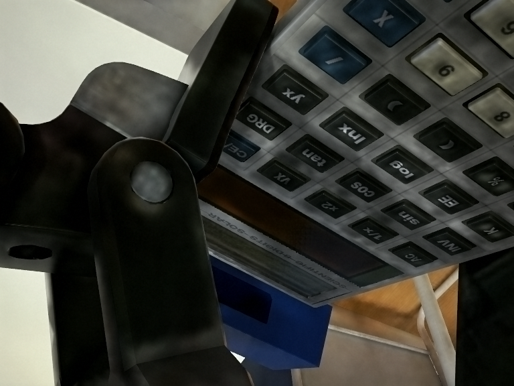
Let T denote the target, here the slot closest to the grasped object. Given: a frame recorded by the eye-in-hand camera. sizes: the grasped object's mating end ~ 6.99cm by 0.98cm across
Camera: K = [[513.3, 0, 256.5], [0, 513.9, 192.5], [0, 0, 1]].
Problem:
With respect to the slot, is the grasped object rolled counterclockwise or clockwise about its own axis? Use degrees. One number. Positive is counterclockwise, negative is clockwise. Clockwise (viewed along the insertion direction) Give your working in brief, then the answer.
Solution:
Across its leading end, its midline runs from (120, 192) to (316, 295)
Matched to the slot, that would run from (120, 191) to (316, 296)
So it's rolled about 1° counterclockwise
=> 1
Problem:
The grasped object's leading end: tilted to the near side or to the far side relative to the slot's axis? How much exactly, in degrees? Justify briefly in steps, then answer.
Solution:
Leading end at (226, 248)
50 mm back along its center line: (338, 186)
If it were straight, that would be at (329, 196)
The difference has a component of 13.1 px to the far side
At about 3.33 px/mm, that's 13.1 / 3.33 = 3.9 mm
Its tail end leans asin(3.9 / 50) = 4° that way, so its leading end points to the near side
=> near side, 4°
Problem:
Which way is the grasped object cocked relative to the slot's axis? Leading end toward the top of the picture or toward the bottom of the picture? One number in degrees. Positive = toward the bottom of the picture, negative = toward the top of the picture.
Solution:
1
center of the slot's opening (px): (187, 269)
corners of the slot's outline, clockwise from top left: (99, 209), (274, 296), (266, 324), (84, 238)
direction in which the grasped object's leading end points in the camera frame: [-0.54, 0.36, 0.76]
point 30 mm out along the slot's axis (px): (225, 250)
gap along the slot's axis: 31.1 mm
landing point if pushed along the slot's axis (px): (186, 268)
